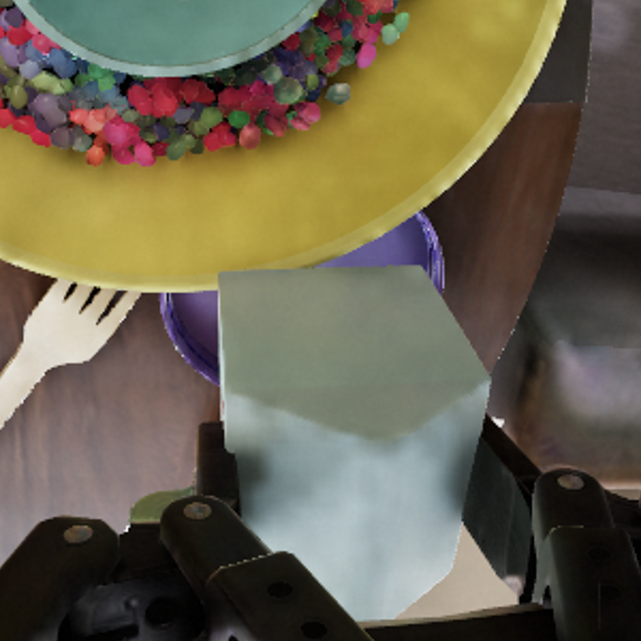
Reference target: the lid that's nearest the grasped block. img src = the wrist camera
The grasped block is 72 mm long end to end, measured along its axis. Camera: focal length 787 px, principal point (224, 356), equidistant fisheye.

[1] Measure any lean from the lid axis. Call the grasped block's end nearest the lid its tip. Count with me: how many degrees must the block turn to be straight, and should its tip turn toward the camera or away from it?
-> 7 degrees, toward the camera.
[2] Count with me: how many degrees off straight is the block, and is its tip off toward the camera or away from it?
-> 7 degrees, away from the camera.
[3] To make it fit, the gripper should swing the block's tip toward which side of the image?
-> Right
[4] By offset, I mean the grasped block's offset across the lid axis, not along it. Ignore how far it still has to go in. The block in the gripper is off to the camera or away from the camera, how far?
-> To the camera, 16.6 mm.
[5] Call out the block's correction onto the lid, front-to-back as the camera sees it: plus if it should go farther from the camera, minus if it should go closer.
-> +16.6 mm
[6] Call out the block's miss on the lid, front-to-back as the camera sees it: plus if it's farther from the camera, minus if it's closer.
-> -16.6 mm
